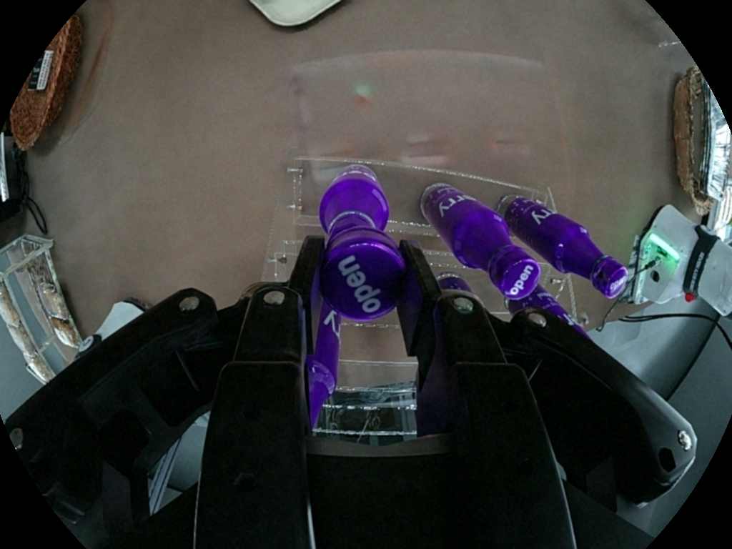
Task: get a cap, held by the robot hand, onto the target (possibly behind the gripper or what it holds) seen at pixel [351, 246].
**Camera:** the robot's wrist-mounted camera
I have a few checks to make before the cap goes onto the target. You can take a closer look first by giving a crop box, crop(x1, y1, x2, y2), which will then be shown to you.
crop(280, 180, 460, 360)
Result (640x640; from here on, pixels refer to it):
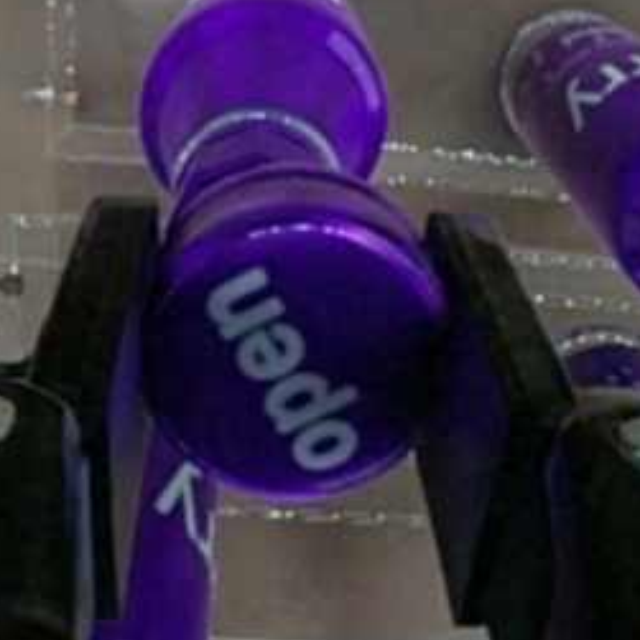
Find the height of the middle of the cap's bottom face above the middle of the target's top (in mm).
32.2 mm
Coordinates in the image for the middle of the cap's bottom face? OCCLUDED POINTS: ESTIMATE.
(292, 302)
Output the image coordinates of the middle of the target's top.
(253, 236)
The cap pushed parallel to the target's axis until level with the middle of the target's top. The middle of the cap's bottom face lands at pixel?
(290, 196)
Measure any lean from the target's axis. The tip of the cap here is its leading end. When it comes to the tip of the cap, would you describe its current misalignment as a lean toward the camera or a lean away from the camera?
Away
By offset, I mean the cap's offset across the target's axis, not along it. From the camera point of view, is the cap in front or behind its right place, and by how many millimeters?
In front, 6.1 mm
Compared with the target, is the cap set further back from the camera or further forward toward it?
Further forward
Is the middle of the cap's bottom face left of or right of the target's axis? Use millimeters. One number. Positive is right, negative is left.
4.7
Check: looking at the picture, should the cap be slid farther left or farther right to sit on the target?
Farther left
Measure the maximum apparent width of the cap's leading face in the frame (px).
284 px
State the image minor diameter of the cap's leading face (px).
267 px
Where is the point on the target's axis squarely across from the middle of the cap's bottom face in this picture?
(245, 352)
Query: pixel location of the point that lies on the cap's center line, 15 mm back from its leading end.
(296, 358)
